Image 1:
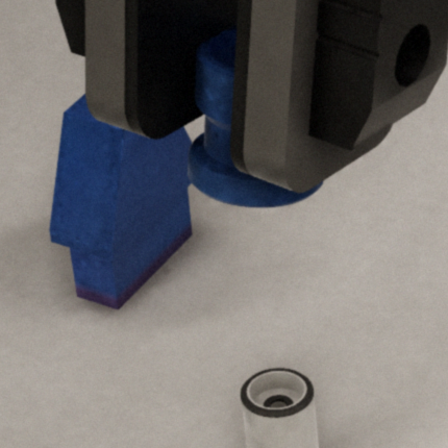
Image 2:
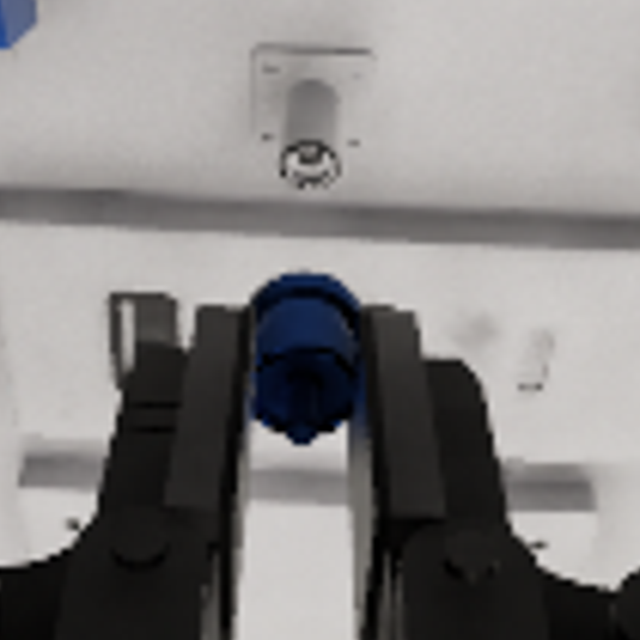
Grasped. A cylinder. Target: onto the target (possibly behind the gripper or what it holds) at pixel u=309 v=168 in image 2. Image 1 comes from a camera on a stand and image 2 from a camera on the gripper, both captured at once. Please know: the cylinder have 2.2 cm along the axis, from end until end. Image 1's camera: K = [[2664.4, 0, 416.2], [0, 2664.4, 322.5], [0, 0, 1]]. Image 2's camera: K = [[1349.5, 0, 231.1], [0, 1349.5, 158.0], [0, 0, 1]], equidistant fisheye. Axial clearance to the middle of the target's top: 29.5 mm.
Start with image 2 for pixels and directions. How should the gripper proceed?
Tilt the cylinder's back end 9.9° to the far side, pivoting on its leading end. Then push it straight on.
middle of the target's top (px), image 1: (276, 390)
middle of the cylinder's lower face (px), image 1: (255, 179)
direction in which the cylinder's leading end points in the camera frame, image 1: [-0.07, 0.86, 0.51]
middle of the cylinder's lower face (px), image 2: (302, 318)
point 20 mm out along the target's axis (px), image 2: (305, 265)
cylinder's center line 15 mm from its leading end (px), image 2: (301, 393)
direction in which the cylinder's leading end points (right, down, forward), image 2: [0.05, -0.46, 0.88]
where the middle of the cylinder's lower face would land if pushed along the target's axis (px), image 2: (309, 168)
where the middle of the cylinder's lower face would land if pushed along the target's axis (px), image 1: (276, 390)
